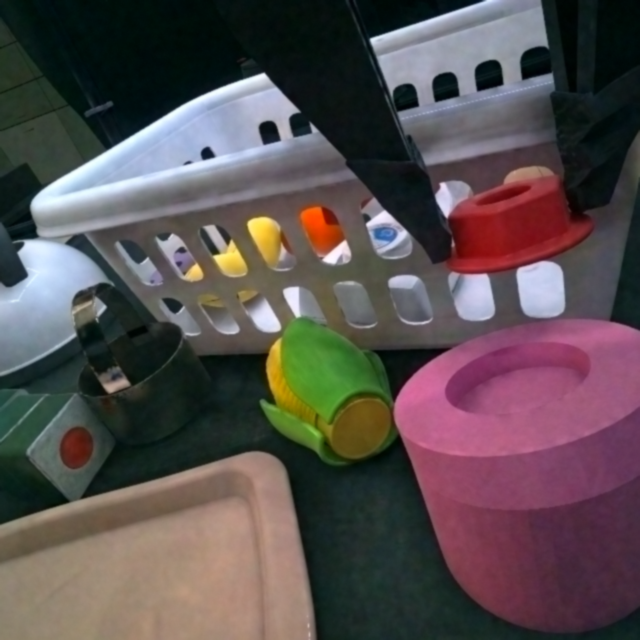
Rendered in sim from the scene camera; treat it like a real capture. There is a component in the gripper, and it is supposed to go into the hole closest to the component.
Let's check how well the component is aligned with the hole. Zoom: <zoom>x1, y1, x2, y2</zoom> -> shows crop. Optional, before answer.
<zoom>310, 180, 640, 510</zoom>
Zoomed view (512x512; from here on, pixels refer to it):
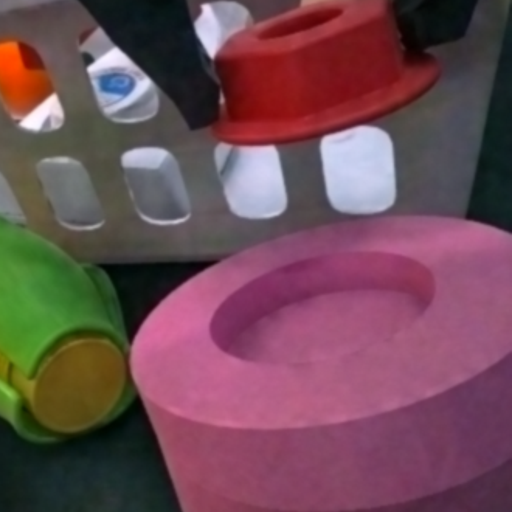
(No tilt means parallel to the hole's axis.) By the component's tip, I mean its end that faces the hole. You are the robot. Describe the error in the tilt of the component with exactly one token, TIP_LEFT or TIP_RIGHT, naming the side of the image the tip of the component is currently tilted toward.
TIP_LEFT
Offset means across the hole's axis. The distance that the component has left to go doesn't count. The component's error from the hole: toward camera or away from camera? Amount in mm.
Away from camera, 6.0 mm.
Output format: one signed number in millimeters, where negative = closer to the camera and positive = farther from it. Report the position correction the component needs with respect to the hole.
-6.0
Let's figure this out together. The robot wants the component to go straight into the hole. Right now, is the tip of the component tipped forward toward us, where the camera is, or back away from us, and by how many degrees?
Back away from us, 3 degrees.
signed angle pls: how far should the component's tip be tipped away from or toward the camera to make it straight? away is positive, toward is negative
-3°
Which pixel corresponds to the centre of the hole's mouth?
(315, 302)
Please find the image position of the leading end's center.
(318, 102)
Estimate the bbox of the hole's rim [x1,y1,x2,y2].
[209, 251, 435, 363]
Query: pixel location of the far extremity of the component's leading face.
(306, 75)
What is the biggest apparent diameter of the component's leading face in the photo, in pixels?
240 px
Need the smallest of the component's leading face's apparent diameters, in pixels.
65 px
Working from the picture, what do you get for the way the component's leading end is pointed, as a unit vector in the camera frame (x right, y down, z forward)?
[0.36, 0.88, 0.31]
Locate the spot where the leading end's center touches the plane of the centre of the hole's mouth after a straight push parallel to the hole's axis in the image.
(371, 272)
